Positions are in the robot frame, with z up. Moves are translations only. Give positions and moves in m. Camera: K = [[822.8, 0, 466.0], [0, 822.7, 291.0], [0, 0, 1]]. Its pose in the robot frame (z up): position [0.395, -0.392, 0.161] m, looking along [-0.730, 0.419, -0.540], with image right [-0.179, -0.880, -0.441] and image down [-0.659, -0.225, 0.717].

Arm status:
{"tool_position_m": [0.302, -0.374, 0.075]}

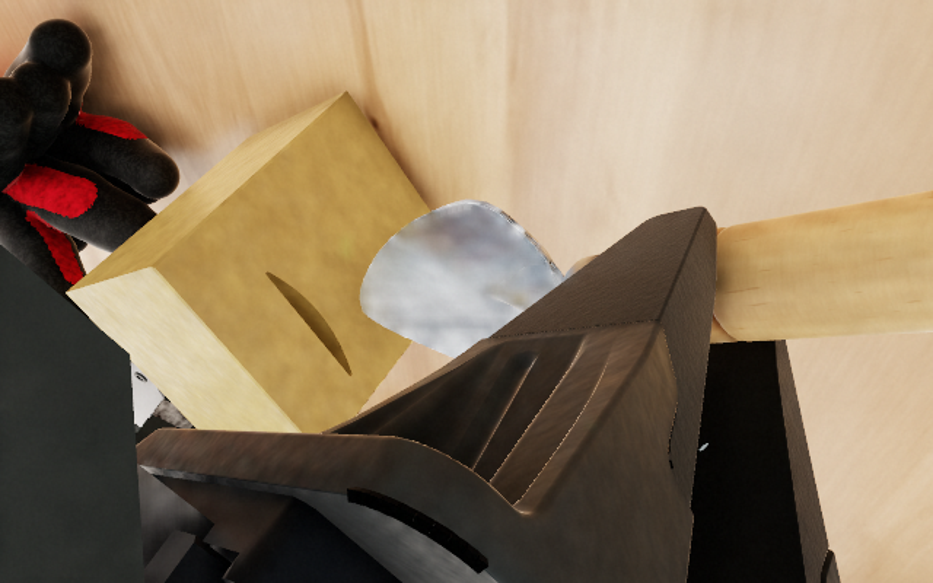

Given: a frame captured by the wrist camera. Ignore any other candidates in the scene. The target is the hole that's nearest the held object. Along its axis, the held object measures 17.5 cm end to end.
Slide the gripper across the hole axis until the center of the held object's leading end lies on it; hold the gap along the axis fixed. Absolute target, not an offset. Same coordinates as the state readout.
[0.298, -0.376, 0.070]
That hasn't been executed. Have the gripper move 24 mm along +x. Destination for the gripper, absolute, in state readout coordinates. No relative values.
[0.326, -0.374, 0.075]
